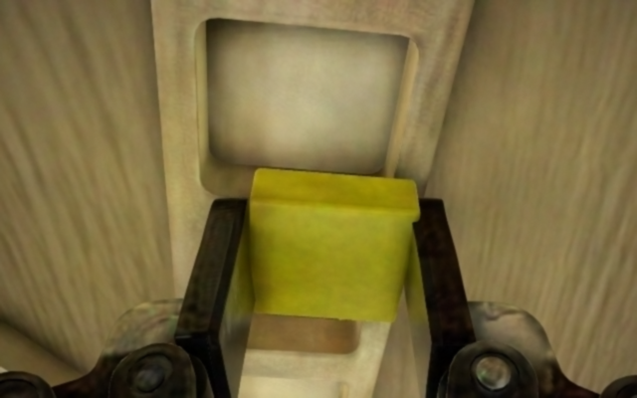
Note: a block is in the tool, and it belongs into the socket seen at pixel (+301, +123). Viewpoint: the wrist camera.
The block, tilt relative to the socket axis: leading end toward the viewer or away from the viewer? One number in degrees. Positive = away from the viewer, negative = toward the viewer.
0
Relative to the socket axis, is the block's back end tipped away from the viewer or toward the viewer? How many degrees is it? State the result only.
0°
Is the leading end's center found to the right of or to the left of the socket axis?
Right
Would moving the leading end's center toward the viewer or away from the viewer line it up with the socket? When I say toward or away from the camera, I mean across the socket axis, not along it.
Toward
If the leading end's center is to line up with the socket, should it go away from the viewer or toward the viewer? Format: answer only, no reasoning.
Toward
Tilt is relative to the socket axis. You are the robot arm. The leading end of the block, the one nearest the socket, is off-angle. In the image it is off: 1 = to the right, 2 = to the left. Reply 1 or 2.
1
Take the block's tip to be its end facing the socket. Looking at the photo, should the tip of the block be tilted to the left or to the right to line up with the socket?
To the left.
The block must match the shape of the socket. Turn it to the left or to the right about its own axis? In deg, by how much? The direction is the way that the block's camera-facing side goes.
Right, 1°
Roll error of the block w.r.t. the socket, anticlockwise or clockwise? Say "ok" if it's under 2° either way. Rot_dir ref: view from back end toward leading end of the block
ok
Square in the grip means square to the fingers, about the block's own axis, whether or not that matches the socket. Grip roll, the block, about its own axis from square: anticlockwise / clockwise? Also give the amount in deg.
Clockwise, 7°
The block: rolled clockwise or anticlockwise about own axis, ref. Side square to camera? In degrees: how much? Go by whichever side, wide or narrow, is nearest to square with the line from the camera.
Clockwise, 4°
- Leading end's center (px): (329, 231)
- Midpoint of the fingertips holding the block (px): (329, 229)
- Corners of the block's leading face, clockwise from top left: (255, 165), (416, 177), (392, 287), (254, 277)
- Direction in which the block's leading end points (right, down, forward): [0.03, -0.63, 0.78]
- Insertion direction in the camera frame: [0.00, -0.62, 0.78]
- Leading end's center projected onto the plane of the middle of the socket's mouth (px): (329, 220)
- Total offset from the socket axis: 24.9 mm
